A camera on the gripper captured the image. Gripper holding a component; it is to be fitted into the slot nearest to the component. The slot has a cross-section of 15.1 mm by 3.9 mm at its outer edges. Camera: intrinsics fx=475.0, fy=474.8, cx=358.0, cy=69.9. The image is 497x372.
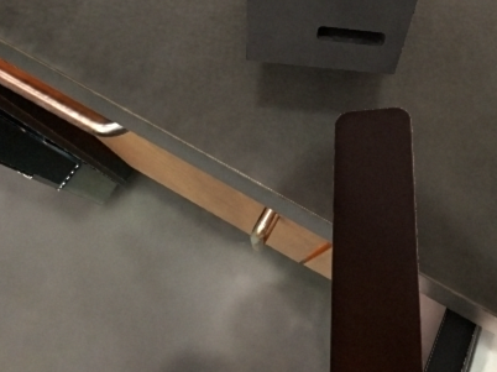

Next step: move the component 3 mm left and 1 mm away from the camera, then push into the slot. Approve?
Not yet. Tilt the component's tail end 3° right, pivoting on its leading end. Roll it 18° clockwise, as seen from its tail end. Then make that move, and slide it straight in.
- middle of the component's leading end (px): (372, 111)
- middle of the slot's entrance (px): (351, 36)
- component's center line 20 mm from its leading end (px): (374, 208)
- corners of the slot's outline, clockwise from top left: (318, 25), (386, 33), (382, 46), (316, 39)
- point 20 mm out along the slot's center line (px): (355, 102)
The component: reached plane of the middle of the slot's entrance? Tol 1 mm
no
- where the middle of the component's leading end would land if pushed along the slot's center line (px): (365, 32)
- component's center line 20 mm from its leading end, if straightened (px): (381, 209)
